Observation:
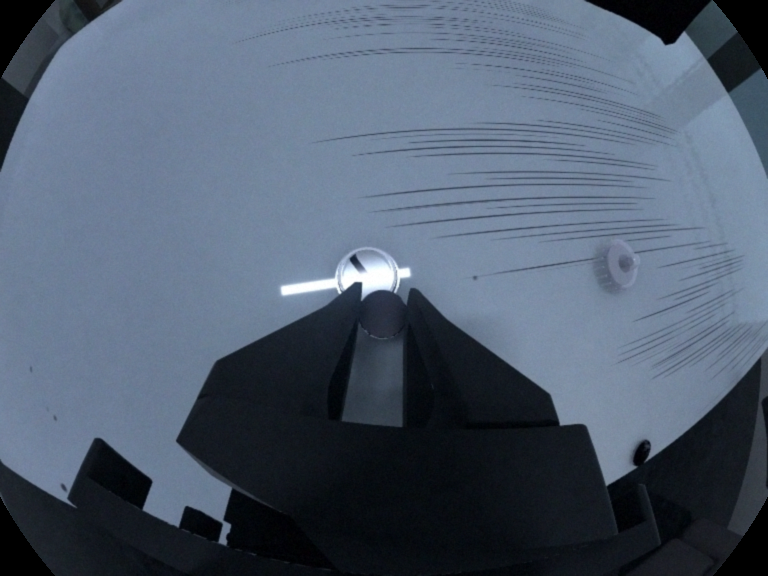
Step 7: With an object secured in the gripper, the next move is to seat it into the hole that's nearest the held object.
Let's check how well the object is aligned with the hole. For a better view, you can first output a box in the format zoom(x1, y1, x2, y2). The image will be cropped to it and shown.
zoom(250, 220, 460, 430)
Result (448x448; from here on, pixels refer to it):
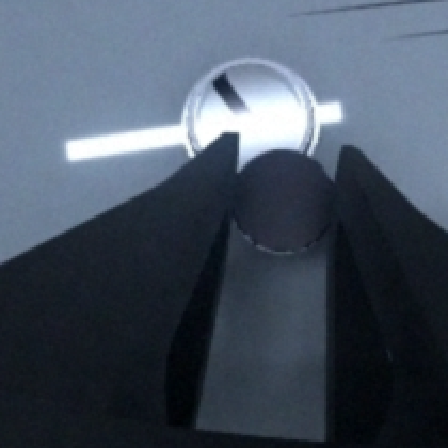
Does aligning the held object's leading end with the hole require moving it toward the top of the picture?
yes
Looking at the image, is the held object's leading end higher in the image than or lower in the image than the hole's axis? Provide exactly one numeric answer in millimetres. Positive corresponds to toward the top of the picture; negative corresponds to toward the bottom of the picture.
-17.5
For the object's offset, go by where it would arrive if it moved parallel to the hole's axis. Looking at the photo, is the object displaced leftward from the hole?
No
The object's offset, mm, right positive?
6.6 mm
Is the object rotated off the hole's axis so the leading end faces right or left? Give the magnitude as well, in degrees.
Hard to tell from this view: somewhere between 18 degrees left and 13 degrees right. A closer look or another angle would help.
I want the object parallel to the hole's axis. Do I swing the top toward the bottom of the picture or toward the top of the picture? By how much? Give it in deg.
Can't tell exactly from this view: somewhere between 2 degrees up and 29 degrees down. I'd look again from closer, or from another side.
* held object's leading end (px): (282, 202)
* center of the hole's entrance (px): (250, 117)
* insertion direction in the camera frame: [-0.03, 0.12, 0.99]
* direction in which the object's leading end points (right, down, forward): [-0.06, 0.29, 0.96]
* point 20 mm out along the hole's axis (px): (247, 98)
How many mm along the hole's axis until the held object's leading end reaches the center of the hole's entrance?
Unclear when looking along the axis: roughly 3 to 17 mm. A look from the side would settle it.
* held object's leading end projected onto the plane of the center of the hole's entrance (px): (281, 203)
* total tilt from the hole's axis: 10 degrees
